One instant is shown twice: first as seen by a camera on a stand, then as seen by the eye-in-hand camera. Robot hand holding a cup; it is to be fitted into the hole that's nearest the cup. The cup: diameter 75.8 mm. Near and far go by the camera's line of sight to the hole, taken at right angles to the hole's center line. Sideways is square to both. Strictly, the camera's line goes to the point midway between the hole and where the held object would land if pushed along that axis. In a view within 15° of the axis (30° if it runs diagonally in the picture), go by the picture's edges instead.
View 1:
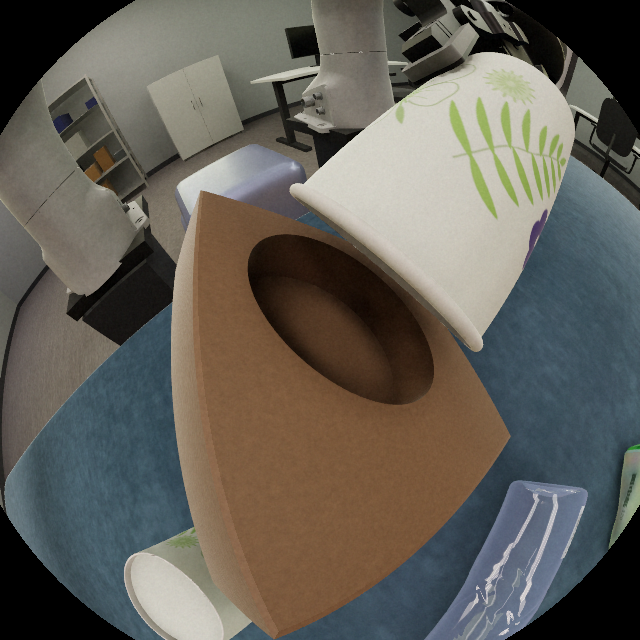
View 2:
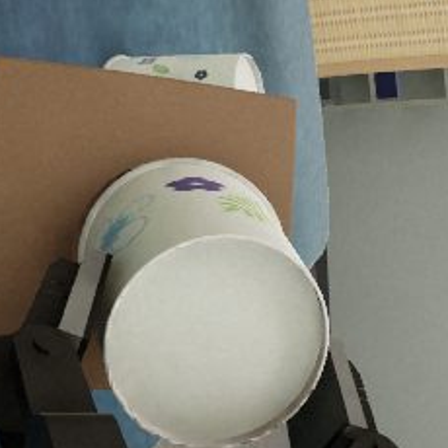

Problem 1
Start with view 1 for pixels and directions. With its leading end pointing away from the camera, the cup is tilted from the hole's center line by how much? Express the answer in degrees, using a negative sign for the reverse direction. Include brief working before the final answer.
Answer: If it were straight, the cup would be seen about 74° from end-on
It's seen about 91° from end-on
Its tail end leans 91 - 74 = 17° farther from the camera, so its leading end points closer to the camera
Final answer: -17
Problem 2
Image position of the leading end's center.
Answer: [384, 271]
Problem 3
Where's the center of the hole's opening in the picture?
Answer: [355, 303]
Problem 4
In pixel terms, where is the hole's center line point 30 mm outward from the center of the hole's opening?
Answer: [415, 235]
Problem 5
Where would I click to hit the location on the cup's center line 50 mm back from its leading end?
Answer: [472, 162]
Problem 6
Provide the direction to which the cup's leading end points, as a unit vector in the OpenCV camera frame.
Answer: [-0.60, 0.74, 0.29]
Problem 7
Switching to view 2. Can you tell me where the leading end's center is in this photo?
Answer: [182, 260]
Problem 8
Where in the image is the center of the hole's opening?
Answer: [170, 258]
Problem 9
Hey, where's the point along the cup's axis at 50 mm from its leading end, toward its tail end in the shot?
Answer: [199, 302]
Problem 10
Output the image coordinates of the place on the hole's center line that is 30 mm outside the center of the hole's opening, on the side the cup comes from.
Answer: [197, 262]
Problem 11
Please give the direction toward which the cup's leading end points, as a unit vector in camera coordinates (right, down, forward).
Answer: [-0.09, -0.19, 0.98]
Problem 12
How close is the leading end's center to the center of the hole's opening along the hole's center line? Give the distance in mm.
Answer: 15.1 mm
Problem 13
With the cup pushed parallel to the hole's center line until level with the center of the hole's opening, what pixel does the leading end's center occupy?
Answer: [169, 258]
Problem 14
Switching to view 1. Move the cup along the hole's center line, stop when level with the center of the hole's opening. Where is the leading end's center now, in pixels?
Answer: [356, 303]
